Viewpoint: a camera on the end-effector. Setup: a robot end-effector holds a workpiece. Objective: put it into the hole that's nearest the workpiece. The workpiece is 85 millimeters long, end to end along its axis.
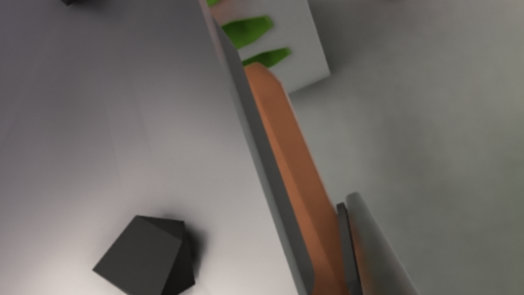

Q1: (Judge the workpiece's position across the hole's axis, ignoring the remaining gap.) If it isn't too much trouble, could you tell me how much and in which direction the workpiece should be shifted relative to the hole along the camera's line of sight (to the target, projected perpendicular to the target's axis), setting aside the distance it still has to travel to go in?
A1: 4 mm toward the camera
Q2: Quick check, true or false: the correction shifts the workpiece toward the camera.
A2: True
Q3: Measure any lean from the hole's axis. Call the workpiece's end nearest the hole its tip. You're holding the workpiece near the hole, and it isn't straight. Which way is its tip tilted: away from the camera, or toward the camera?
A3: toward
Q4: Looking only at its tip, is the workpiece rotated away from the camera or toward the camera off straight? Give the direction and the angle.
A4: Toward the camera, 14°
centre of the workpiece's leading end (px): [235, 70]
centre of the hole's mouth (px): [225, 40]
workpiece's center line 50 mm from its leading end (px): [318, 262]
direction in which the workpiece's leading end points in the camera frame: [-0.39, -0.89, -0.23]
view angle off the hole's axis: 74°
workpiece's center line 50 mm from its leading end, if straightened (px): [318, 280]
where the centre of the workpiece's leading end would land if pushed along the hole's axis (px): [225, 45]
